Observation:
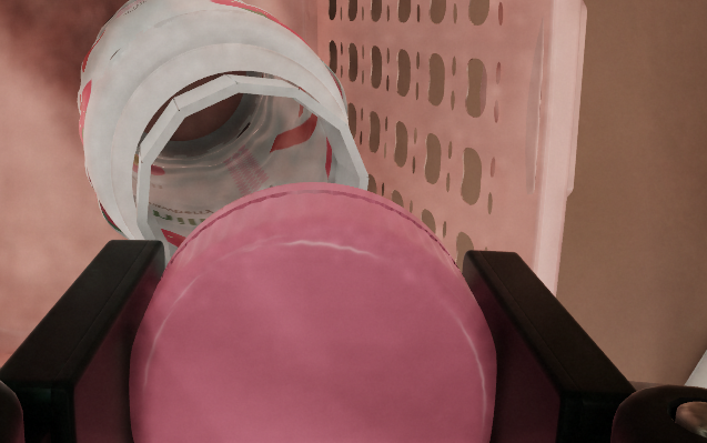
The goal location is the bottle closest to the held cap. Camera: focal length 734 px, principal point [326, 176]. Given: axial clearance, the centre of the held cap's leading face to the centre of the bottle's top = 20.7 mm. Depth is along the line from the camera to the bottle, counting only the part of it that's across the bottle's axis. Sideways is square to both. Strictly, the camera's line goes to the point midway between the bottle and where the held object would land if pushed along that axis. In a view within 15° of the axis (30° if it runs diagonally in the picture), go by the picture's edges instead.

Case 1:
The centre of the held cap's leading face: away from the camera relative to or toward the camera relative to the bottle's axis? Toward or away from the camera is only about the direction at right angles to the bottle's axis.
Away
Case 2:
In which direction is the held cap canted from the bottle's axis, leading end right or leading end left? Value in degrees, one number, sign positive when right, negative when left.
10.7
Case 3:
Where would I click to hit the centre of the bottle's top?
[257, 200]
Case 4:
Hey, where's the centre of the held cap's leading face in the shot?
[312, 338]
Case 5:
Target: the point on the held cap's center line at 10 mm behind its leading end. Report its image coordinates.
[314, 379]
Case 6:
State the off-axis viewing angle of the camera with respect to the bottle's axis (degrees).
17.2
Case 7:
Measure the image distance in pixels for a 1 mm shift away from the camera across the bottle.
6.5
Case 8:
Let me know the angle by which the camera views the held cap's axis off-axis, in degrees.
26.3
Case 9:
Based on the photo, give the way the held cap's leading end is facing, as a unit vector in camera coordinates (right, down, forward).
[-0.04, -0.24, 0.97]
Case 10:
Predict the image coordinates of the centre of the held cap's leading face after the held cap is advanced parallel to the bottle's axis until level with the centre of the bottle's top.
[282, 279]
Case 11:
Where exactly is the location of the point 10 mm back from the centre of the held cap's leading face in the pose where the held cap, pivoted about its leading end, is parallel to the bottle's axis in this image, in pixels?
[331, 376]
